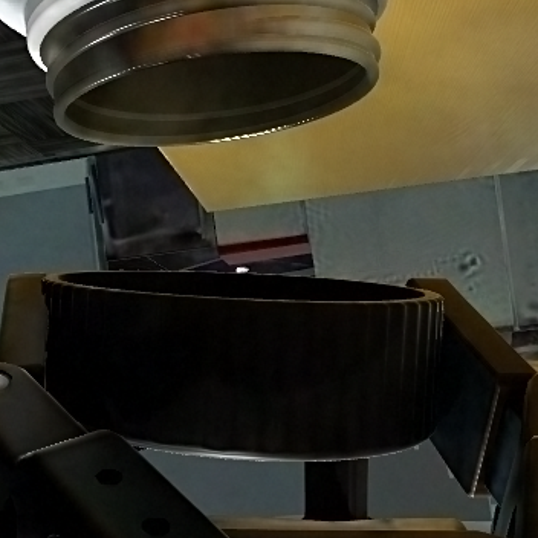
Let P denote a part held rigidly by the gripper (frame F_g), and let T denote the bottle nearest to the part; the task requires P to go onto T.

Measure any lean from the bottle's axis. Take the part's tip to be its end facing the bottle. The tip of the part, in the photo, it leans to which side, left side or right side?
right
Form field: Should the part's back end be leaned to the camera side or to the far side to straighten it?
The back end should be leaned 8° to the camera side.
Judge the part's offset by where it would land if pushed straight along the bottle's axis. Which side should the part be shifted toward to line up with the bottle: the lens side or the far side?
the far side
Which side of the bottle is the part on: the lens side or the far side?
the lens side
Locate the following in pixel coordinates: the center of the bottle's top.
[212, 106]
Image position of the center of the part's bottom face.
[235, 282]
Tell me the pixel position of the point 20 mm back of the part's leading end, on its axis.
[230, 395]
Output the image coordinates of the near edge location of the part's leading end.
[232, 299]
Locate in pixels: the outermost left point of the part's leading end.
[44, 273]
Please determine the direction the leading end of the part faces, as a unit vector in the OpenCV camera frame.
[0.03, -1.00, -0.06]
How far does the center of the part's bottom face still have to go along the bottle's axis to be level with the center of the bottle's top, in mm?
32.5 mm
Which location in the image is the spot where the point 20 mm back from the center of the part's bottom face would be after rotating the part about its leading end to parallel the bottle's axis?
[247, 397]
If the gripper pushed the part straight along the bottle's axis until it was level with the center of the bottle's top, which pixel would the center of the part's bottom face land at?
[215, 102]
